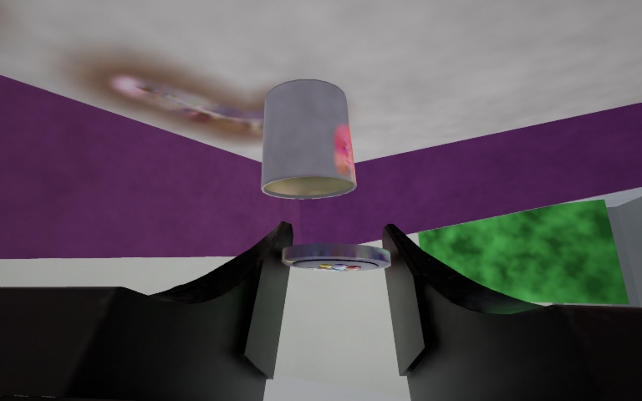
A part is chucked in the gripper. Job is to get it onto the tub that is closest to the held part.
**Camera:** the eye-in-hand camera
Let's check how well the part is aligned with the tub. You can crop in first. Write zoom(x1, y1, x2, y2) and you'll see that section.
zoom(220, 160, 410, 350)
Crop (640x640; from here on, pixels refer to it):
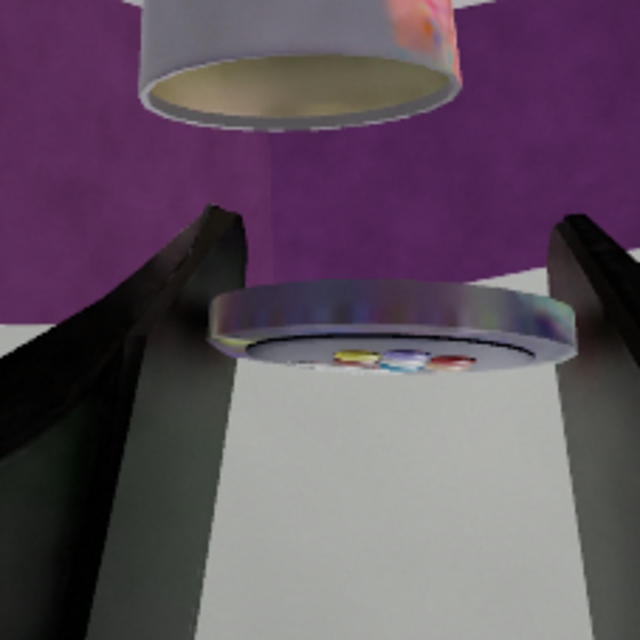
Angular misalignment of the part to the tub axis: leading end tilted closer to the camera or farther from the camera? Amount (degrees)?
Farther, 8°
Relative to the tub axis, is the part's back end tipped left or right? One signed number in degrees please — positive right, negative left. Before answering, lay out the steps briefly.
Leading end at (389, 314)
10 mm back along its center line: (388, 392)
If it were straight, that would be at (394, 392)
The difference has a component of 5.6 px left
At about 7.73 px/mm, that's 5.6 / 7.73 = 0.7 mm
Its back end leans asin(0.7 / 10) = 4° that way, so its leading end points right
=> -4
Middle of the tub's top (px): (301, 97)
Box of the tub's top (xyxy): [199, 70, 402, 120]
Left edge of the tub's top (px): (198, 102)
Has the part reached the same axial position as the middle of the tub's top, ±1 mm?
No
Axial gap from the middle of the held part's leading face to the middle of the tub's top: 29.9 mm
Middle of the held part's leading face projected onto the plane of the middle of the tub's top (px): (378, 94)
